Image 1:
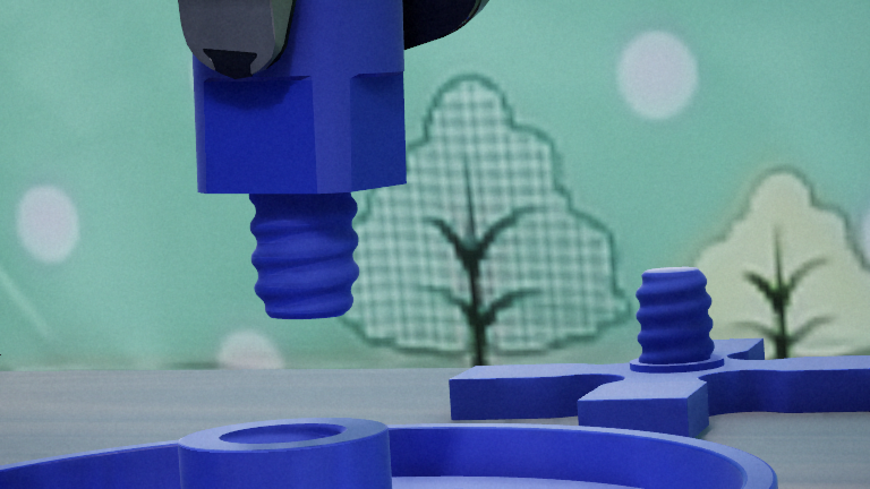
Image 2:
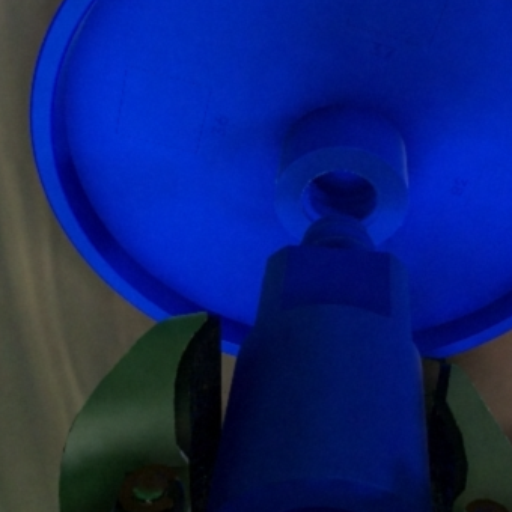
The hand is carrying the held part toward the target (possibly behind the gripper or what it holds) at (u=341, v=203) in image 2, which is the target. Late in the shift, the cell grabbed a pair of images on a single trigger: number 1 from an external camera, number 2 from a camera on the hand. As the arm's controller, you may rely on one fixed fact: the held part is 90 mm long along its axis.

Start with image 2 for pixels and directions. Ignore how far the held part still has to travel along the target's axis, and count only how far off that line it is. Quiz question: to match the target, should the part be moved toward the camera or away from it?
Away from it

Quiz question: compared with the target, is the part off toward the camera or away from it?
Toward it

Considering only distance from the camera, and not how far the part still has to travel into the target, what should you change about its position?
Move it farther from the camera

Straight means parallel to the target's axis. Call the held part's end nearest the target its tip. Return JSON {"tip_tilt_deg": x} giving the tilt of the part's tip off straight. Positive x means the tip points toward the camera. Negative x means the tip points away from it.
{"tip_tilt_deg": -2}

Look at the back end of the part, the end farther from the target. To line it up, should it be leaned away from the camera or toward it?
Away

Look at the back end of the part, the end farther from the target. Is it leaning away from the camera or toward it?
Toward it
